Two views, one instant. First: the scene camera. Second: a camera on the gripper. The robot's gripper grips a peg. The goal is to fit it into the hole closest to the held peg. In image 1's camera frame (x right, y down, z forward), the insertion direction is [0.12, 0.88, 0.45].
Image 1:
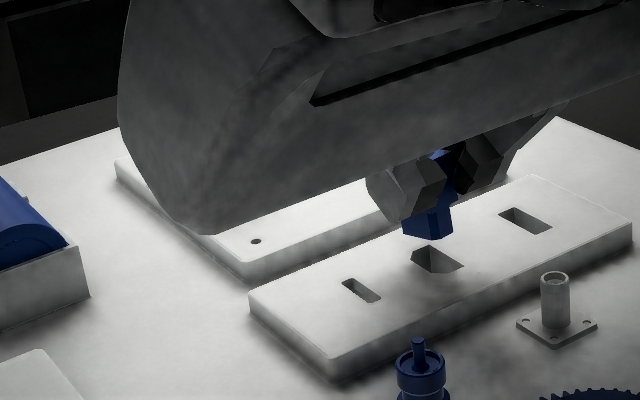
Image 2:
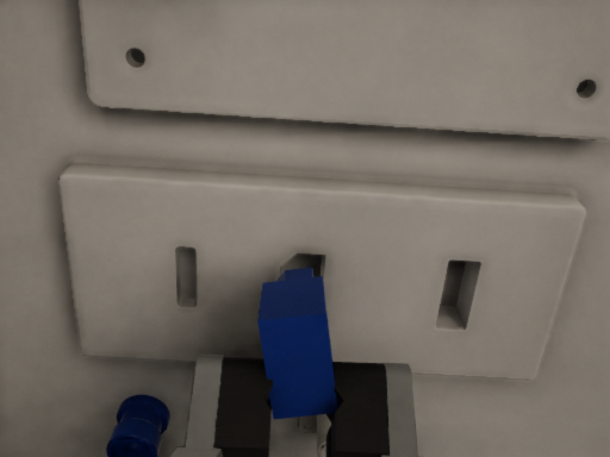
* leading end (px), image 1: [425, 232]
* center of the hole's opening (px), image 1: [433, 260]
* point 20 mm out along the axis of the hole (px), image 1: [428, 204]
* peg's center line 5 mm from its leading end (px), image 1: [423, 217]
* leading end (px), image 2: [298, 303]
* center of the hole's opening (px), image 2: [301, 288]
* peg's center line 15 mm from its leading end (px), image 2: [298, 336]
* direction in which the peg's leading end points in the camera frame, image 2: [-0.01, -0.33, 0.94]
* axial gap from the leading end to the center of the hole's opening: 9.4 mm
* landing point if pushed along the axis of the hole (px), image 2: [299, 280]
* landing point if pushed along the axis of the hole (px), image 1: [428, 258]

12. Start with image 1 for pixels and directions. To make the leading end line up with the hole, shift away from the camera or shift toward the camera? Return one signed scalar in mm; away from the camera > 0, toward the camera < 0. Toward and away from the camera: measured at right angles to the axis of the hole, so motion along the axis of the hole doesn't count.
-1.4

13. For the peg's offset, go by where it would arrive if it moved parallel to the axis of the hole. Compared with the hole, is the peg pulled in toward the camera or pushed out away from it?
Pushed out

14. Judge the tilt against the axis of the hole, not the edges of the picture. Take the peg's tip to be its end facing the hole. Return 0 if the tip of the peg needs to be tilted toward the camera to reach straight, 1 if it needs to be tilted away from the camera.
1

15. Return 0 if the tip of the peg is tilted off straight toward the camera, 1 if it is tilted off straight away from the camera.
0

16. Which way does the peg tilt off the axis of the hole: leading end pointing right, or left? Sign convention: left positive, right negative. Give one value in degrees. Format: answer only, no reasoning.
-4

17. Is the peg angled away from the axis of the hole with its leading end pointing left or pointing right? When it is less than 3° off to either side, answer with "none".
right

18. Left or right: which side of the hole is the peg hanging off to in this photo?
left
